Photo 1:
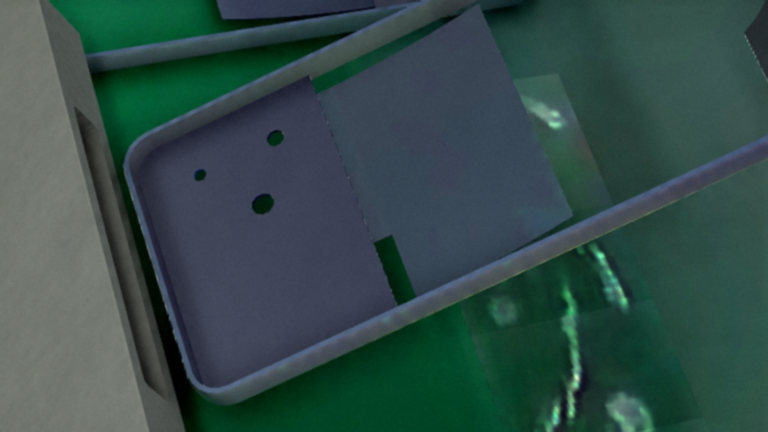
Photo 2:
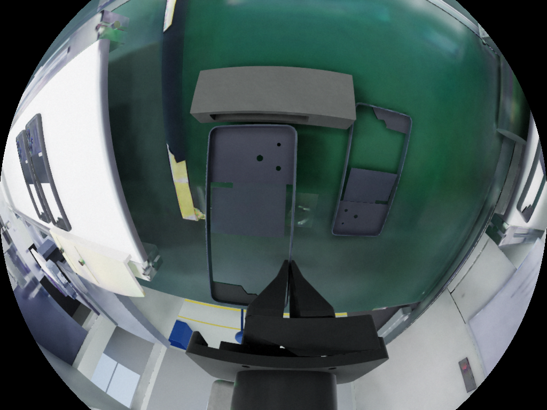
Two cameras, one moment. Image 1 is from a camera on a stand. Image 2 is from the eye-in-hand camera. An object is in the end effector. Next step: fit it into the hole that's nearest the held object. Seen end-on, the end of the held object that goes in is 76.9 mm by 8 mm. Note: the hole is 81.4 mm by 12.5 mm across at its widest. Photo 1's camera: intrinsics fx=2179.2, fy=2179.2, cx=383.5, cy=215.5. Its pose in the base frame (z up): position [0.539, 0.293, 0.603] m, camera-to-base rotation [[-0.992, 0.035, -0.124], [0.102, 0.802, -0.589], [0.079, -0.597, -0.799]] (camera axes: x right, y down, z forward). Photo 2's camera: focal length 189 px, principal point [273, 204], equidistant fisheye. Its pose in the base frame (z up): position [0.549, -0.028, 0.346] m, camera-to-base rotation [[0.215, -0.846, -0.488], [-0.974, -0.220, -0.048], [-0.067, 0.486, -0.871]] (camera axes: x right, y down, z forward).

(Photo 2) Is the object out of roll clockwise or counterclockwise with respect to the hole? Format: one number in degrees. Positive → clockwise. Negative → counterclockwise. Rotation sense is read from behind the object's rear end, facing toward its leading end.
-1

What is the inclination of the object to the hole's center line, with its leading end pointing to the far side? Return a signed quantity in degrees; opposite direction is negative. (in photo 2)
-2

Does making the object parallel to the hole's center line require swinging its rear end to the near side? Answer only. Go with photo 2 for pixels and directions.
yes

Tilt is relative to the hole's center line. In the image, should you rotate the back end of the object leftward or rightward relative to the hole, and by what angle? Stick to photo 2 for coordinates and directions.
Leftward, 2°

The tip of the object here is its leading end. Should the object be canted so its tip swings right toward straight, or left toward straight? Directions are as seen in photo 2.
Right

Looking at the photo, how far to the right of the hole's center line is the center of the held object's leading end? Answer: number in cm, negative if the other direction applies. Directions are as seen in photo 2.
-0.41

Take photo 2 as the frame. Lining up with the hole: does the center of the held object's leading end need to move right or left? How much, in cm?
0.41 cm right

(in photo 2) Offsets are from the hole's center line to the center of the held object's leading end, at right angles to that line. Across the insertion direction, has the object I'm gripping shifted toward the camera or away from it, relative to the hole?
It has shifted away from the camera.

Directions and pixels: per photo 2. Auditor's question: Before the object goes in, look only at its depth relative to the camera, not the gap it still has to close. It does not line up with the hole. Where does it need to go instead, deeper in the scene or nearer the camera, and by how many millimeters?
Nearer the camera, 10.1 mm
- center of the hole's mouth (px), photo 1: [119, 248]
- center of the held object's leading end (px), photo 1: [158, 277]
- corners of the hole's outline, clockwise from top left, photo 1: [72, 103], [97, 128], [170, 404], [144, 382]
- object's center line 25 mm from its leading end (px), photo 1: [253, 232]
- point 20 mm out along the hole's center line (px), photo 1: [194, 212]
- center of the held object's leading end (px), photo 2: [252, 125]
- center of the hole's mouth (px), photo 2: [258, 116]
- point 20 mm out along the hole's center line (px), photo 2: [256, 139]
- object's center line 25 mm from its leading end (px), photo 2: [250, 153]
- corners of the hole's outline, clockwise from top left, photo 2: [208, 114], [309, 116], [307, 122], [213, 120]
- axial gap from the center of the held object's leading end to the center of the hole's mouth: 0.42 cm
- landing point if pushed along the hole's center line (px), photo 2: [252, 120]
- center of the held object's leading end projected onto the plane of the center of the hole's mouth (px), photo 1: [143, 285]

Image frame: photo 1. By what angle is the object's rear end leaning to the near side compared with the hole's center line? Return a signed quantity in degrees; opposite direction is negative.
-3
